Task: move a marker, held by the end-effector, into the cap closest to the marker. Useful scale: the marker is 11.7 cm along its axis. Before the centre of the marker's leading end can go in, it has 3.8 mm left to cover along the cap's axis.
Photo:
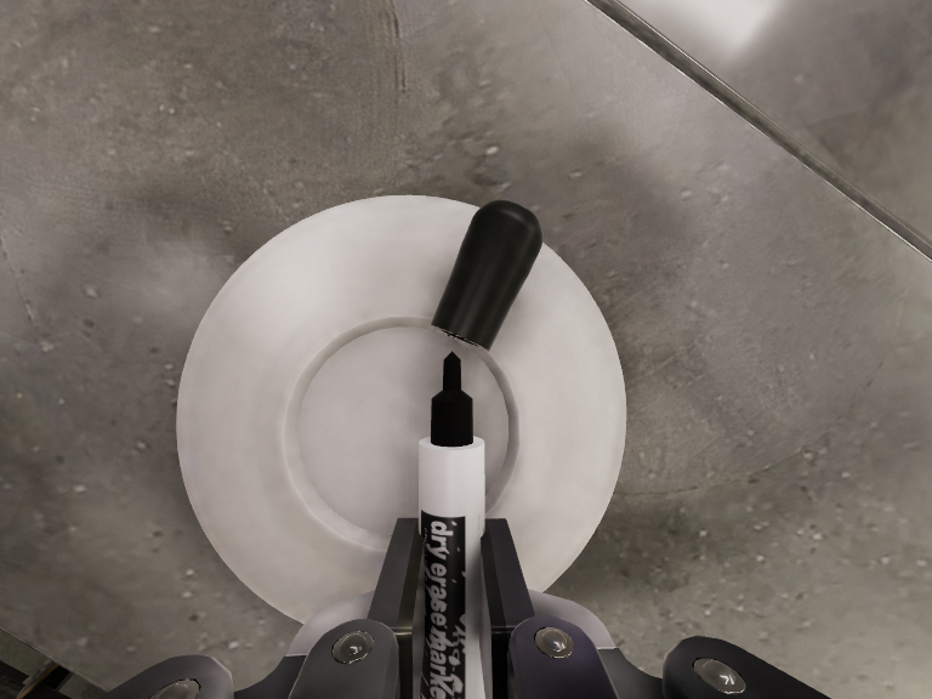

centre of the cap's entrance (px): [459, 338]
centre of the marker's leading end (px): [452, 350]
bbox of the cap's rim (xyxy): [440, 329, 478, 346]
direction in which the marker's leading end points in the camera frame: [0.00, -1.00, 0.00]
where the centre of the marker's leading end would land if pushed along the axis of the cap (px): [458, 335]
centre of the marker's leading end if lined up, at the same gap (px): [453, 351]
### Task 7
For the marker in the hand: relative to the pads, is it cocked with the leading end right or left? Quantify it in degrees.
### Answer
0°
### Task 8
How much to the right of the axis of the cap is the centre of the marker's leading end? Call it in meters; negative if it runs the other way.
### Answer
-0.0004
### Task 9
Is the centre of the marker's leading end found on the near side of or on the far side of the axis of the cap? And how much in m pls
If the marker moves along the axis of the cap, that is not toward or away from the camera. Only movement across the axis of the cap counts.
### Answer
Hard to tell from this view: somewhere between 0.0190 m to the near side and 0.0070 m to the far side. A closer look or another angle would help.
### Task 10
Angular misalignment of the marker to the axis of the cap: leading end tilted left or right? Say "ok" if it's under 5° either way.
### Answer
left
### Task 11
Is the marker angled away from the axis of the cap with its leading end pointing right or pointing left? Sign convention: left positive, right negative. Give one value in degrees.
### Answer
+24
